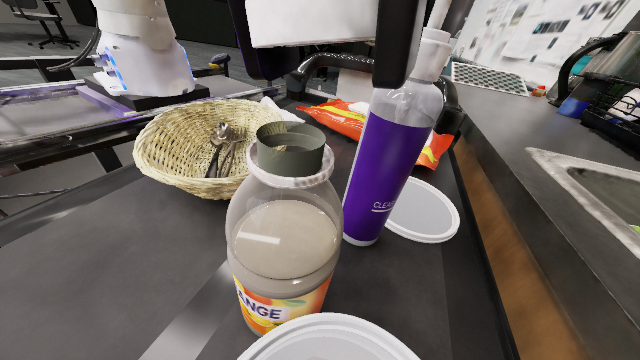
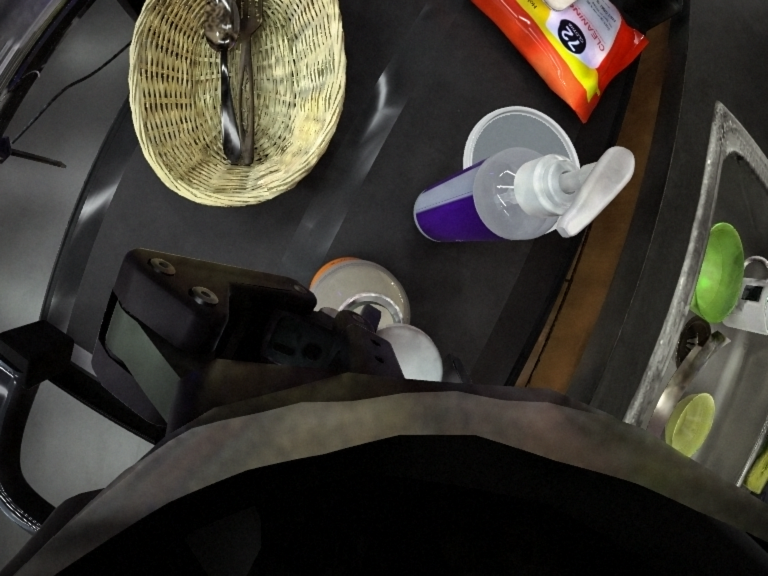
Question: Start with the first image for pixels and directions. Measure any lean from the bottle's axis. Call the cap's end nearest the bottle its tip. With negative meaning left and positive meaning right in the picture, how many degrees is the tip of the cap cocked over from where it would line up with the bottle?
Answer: 11°
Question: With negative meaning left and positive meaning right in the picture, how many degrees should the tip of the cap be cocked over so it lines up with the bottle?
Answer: -11°
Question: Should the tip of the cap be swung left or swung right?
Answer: It should be swung left.
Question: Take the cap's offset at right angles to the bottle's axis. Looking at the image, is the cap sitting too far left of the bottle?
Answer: No
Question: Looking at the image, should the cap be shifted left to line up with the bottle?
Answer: Yes
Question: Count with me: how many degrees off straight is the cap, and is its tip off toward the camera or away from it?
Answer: 5 degrees, toward the camera.
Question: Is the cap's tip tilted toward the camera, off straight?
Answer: Yes.
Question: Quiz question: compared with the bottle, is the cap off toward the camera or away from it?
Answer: Toward it
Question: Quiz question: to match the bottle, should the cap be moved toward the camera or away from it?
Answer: Away from it
